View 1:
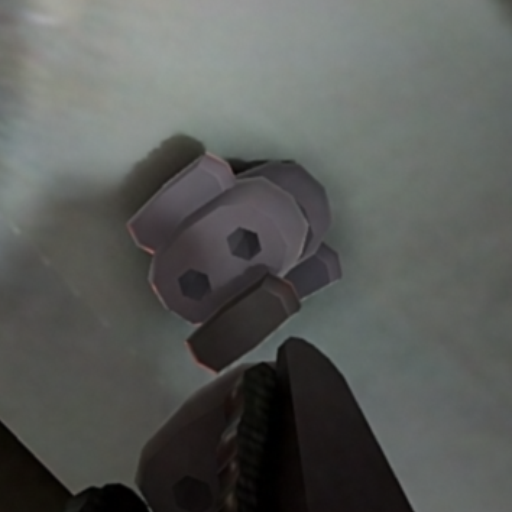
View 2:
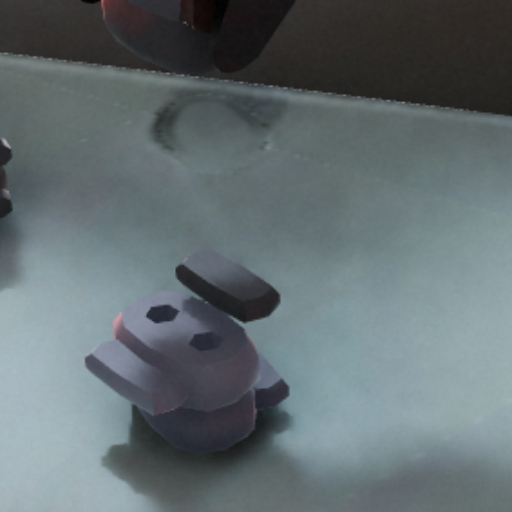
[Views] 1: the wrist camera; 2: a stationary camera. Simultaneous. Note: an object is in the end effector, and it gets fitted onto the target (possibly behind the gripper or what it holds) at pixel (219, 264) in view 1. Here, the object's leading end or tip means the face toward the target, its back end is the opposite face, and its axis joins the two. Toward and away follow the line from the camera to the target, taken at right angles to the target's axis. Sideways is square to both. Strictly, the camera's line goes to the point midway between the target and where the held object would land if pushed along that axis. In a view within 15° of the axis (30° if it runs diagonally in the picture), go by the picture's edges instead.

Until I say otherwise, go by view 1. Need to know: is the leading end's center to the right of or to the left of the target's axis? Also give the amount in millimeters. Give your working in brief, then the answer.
Leading end at [245, 433], target at [219, 264]
Gap along the axis ≈ 34.8 mm
Pushed straight on, it lands at [322, 280]
Its miss has a component of 96.7 px to the right
Scale that way ≈ 8.21 px/mm
Offset = 96.7 / 8.21 = 11.8 mm
Answer: right, 11.8 mm
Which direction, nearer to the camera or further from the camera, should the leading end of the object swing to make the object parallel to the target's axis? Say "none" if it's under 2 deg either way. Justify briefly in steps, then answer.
If it were straight, the object would be seen about 36° from end-on
It's seen about 36° from end-on
Its back end leans 36 - 36 = 0°
Answer: none
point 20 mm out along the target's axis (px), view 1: [169, 342]
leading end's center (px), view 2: [178, 41]
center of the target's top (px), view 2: [183, 327]
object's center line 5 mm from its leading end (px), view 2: [176, 6]
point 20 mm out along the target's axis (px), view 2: [172, 195]
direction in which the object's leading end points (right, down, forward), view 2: [0.03, 0.81, 0.58]
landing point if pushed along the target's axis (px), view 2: [197, 272]
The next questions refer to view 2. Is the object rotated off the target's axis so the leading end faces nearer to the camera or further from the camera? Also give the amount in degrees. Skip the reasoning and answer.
further, 1 deg
